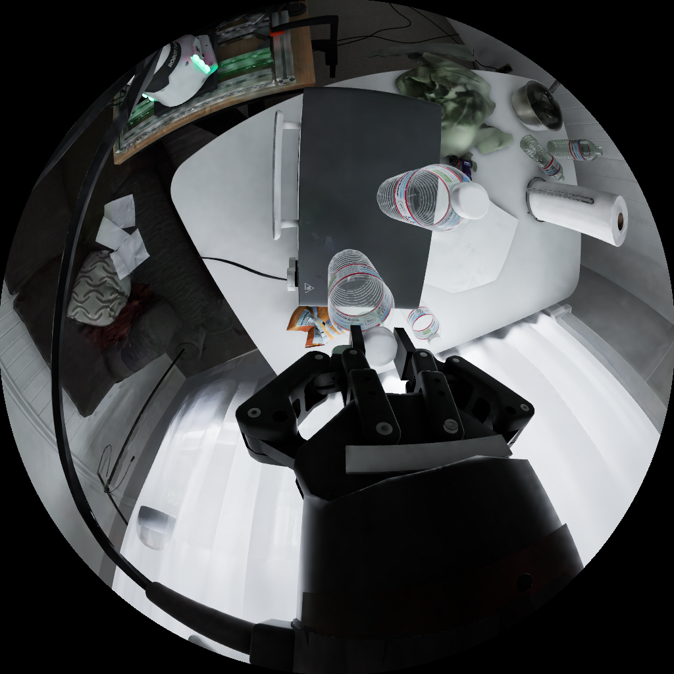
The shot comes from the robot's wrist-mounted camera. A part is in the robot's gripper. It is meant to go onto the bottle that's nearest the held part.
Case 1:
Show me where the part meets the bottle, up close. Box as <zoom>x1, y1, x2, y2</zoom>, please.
<zoom>320, 290, 420, 390</zoom>
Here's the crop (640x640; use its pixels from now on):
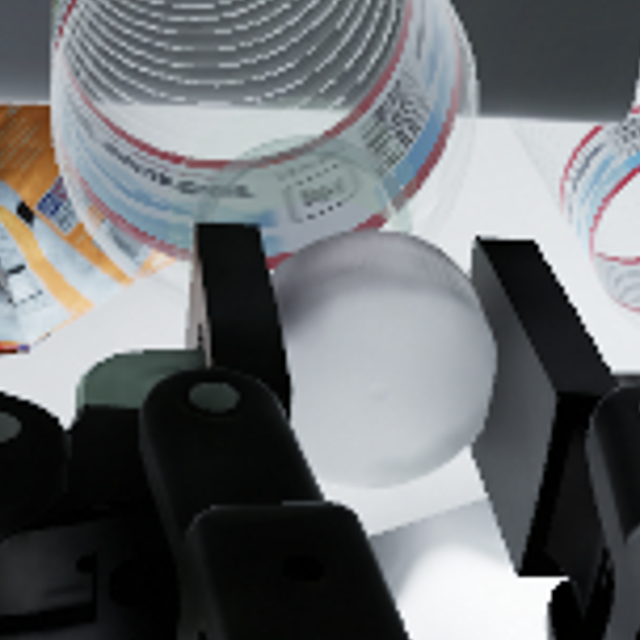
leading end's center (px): (363, 339)
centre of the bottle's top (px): (302, 241)
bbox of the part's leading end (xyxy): [242, 228, 481, 441]
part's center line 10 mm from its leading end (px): (377, 386)
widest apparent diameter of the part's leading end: 243 px
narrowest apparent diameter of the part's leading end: 208 px
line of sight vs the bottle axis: 31.3 deg
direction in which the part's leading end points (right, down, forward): [0.00, -0.47, 0.88]
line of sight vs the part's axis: 31.0 deg
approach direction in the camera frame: [-0.03, -0.53, 0.84]
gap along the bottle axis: 23.3 mm
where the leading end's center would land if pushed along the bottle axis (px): (332, 235)
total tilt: 4.6 deg
